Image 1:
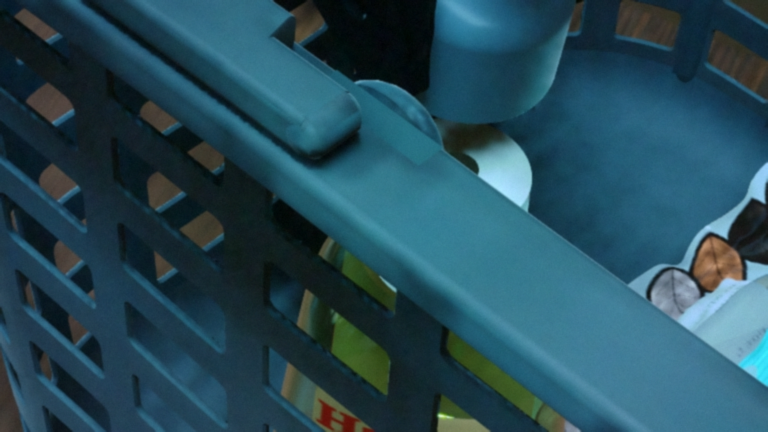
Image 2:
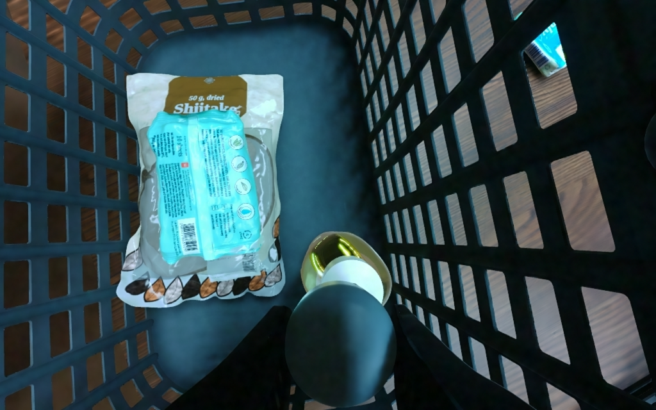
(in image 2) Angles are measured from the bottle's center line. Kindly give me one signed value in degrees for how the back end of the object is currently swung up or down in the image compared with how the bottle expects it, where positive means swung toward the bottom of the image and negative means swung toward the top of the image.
-7°

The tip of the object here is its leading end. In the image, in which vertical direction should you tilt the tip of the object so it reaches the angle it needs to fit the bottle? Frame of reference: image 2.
Up

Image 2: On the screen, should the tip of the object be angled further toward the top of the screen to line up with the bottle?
Yes

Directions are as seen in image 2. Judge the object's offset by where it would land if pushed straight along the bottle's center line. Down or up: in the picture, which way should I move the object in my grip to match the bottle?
up

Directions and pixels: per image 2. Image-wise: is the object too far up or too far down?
Too far down

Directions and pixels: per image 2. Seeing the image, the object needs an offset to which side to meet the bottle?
The right
